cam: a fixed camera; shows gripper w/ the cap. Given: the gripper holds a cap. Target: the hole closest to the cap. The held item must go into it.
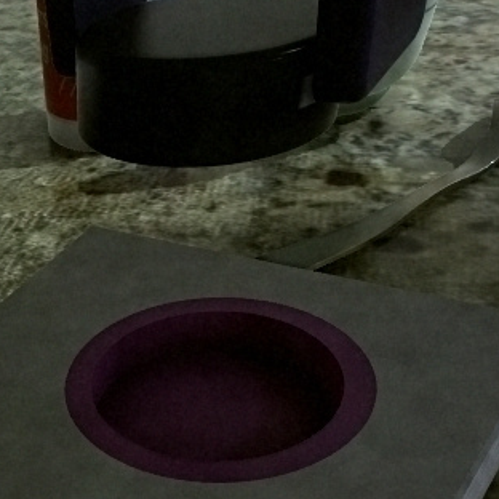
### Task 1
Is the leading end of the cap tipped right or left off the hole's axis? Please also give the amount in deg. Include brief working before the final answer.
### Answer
Leading end at (202,120)
10 mm back along its center line: (207,52)
If it were straight, that would be at (204,53)
The difference has a component of 2.4 px right
At about 6.86 px/mm, that's 2.4 / 6.86 = 0.3 mm
Its top leans asin(0.3 / 10) = 2° that way, so its leading end points left
Answer: left, 2 deg

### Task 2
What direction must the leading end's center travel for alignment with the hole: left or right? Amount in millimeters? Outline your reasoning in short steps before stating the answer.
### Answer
Leading end at (202,120), hole at (212,378)
Gap along the axis ≈ 34.9 mm
Pushed straight in, it lands at (194,304)
Its miss has a component of 22.0 px left
Scale that way ≈ 5.72 px/mm
Offset = 22.0 / 5.72 = 3.8 mm
Answer: right, 3.8 mm

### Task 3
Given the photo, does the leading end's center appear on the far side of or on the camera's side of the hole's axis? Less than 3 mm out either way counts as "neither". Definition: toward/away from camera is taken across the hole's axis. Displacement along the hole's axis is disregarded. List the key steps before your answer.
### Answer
Leading end at (202,120), hole at (212,378)
Gap along the axis ≈ 34.9 mm
Pushed straight in, it lands at (194,304)
Its miss has a component of 74.4 px away from the camera
Scale that way ≈ 3.22 px/mm
Offset = 74.4 / 3.22 = 23.1 mm
Answer: far side

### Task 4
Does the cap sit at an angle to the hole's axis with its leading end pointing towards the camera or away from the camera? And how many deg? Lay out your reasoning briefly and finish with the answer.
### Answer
Leading end at (202,120)
10 mm back along its center line: (207,52)
If it were straight, that would be at (204,53)
The difference has a component of 1.2 px away from the camera
At about 2.32 px/mm, that's 1.2 / 2.32 = 0.5 mm
Its top leans asin(0.5 / 10) = 3° that way, so its leading end points towards the camera
Answer: towards, 3 deg
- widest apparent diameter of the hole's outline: 252 px
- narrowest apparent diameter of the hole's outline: 150 px
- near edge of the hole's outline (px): (209,461)
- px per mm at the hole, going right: 6.1
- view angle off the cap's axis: 71 deg
